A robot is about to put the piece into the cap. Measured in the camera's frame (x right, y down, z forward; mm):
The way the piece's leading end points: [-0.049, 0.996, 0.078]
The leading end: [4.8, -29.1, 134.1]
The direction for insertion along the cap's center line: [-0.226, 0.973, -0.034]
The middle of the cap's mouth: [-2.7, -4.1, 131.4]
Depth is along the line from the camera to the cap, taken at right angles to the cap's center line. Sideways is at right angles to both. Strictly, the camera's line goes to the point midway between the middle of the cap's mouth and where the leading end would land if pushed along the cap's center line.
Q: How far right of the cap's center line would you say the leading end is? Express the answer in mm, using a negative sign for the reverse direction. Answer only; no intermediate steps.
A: +1.8

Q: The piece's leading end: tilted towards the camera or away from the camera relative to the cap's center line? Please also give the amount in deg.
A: Away, 6°

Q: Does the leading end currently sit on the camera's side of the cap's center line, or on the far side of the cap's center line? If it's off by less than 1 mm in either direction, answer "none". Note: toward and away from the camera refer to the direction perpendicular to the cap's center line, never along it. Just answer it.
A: Far side

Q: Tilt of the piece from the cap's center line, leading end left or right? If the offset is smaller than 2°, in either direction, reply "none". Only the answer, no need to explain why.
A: Right
